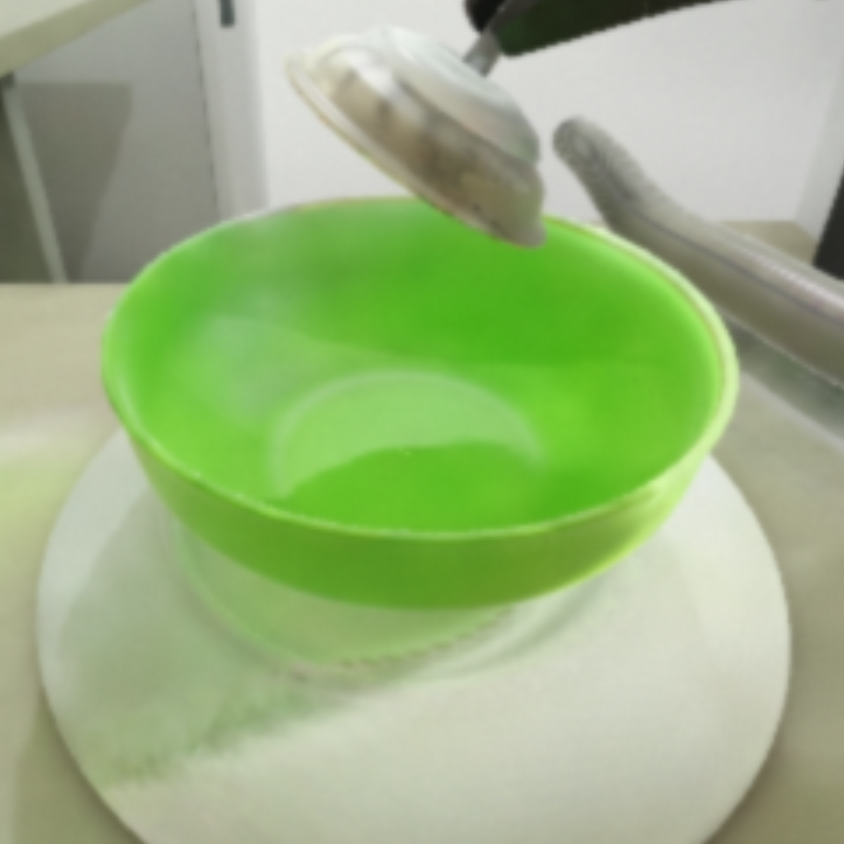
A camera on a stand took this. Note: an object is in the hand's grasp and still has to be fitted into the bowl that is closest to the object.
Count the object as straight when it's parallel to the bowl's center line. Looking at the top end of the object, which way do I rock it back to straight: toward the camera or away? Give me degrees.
Toward the camera, 3°

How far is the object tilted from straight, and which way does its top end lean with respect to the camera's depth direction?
3 degrees, top end away from the camera

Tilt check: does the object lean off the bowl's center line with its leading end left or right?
Left

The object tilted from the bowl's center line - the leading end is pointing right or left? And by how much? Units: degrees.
Left, 33°

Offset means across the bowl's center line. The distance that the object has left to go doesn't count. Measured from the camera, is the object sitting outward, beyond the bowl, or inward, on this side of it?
Outward

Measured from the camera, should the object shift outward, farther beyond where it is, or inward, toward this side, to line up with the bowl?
Inward

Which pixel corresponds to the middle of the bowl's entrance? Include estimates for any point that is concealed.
[413, 307]

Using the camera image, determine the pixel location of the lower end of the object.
[418, 147]

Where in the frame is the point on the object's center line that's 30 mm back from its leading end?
[488, 48]

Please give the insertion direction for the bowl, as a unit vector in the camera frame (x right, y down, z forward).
[0.00, 0.87, 0.50]

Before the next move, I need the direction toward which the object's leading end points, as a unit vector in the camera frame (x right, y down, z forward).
[-0.55, 0.73, 0.41]

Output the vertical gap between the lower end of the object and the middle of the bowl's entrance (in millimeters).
38 mm

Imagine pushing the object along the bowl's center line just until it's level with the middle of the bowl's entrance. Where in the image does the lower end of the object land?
[413, 276]

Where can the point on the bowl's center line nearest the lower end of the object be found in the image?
[418, 171]

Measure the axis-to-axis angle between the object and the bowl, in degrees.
33°
